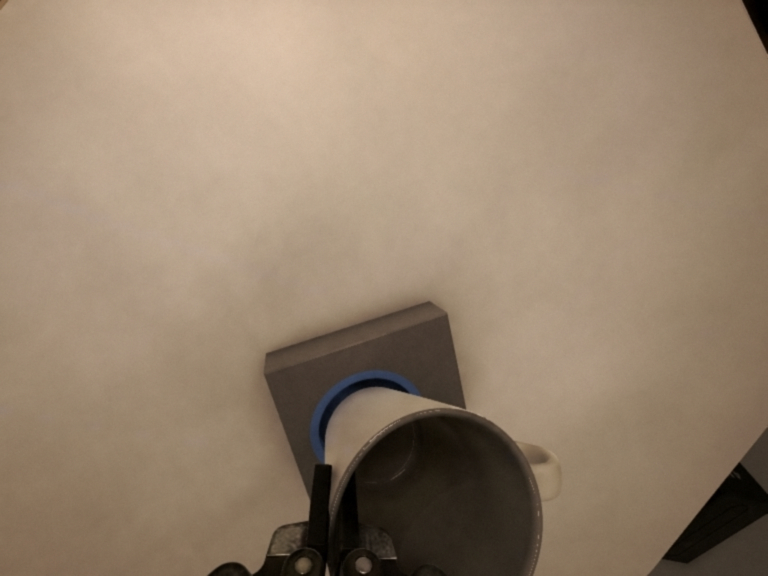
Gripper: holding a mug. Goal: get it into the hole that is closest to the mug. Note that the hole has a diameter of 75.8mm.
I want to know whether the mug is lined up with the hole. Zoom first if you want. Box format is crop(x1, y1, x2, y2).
crop(230, 296, 510, 576)
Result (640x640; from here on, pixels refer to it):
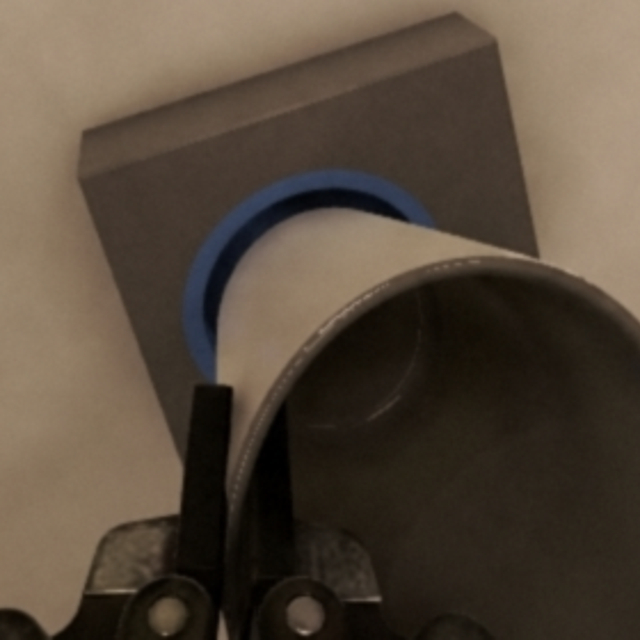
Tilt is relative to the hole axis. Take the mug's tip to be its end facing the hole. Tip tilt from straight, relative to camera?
19.7° away from the camera.
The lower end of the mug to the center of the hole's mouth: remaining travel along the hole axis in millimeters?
15 mm
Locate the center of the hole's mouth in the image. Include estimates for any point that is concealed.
(320, 296)
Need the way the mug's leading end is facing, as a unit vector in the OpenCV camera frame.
[-0.22, 0.14, 0.97]
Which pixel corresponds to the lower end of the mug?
(331, 323)
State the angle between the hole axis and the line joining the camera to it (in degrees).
35.3°
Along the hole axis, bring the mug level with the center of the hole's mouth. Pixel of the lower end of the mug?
(320, 296)
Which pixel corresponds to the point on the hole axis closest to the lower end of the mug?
(331, 323)
